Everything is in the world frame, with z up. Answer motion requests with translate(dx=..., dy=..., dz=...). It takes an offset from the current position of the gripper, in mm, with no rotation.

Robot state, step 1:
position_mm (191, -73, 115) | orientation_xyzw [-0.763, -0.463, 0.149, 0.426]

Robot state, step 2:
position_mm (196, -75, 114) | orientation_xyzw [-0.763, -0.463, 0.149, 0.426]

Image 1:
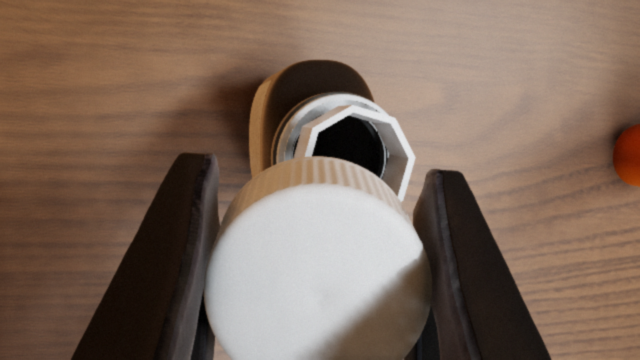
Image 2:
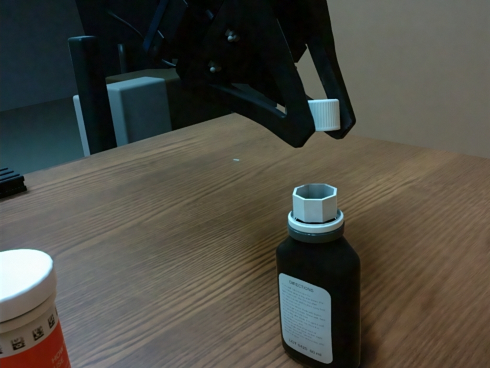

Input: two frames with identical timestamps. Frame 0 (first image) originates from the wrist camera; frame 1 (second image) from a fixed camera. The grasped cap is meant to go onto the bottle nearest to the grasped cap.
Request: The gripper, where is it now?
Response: (196, -75, 114)
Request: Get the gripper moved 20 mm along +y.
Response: translate(dx=0, dy=20, dz=0)
